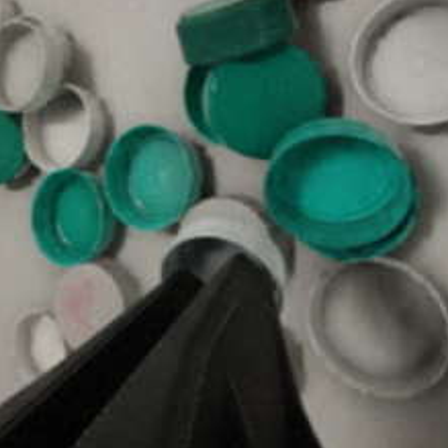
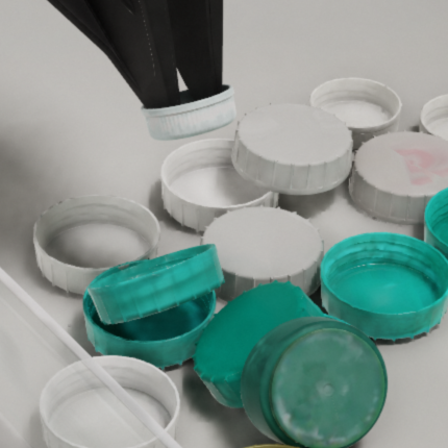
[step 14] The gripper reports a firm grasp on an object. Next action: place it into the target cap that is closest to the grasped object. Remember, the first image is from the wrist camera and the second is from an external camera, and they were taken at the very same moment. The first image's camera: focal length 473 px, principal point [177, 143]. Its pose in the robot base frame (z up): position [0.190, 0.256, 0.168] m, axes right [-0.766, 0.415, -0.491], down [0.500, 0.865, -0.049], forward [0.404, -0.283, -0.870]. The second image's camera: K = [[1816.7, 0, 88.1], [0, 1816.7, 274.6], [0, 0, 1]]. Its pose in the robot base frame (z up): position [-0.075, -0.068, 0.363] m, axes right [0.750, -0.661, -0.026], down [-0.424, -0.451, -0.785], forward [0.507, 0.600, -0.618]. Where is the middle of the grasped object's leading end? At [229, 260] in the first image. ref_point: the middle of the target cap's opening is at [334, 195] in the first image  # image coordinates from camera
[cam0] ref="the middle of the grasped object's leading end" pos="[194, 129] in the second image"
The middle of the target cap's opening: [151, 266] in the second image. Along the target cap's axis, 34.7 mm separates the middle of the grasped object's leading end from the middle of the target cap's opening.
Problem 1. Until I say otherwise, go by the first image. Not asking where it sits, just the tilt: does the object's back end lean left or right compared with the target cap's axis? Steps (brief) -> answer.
Leading end at [229, 260]
10 mm back along its center line: [218, 288]
If it were straight, that would be at [222, 294]
The difference has a component of 4.5 px left
At about 4.62 px/mm, that's 4.5 / 4.62 = 1.0 mm
Its back end leans asin(1.0 / 10) = 6° that way, so its leading end points right
=> left
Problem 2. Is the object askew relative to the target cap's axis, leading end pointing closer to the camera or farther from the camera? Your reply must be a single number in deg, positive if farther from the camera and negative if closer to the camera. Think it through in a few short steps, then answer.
Leading end at [229, 260]
10 mm back along its center line: [218, 288]
If it were straight, that would be at [222, 294]
The difference has a component of 4.2 px closer to the camera
At about 3.17 px/mm, that's 4.2 / 3.17 = 1.3 mm
Its back end leans asin(1.3 / 10) = 7° that way, so its leading end points farther from the camera
=> 7
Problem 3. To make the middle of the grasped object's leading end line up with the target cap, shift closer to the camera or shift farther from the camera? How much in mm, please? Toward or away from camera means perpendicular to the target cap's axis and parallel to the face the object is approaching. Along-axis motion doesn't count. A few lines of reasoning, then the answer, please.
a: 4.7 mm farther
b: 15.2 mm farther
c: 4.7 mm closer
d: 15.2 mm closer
The first image: leading end at [229, 260], target cap at [334, 195]
The second image: leading end at [194, 129], target cap at [151, 266]
Let g be the gap along the axis, d the offset away from the first image's camera, and s the offset to the right in the first image
s ≈ -25.3 mm
In the first image it looks 14.6 mm out along the axis: 0.61 g + 0.78 d + 0.11 s = 14.6
In the second image it looks 34.0 mm out along the axis: 1.0 g + 0.1 d = 34.0
Solving: g = 34.5 mm, d = -4.7 mm
=> a
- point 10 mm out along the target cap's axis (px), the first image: [336, 217]
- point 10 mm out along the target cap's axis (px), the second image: [140, 234]
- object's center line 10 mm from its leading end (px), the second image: [186, 96]
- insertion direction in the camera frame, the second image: [0.33, 0.94, 0.09]
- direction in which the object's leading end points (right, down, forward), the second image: [0.24, 0.94, 0.23]
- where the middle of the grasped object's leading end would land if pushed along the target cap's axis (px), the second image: [231, 240]
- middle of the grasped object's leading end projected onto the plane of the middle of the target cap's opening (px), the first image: [246, 175]
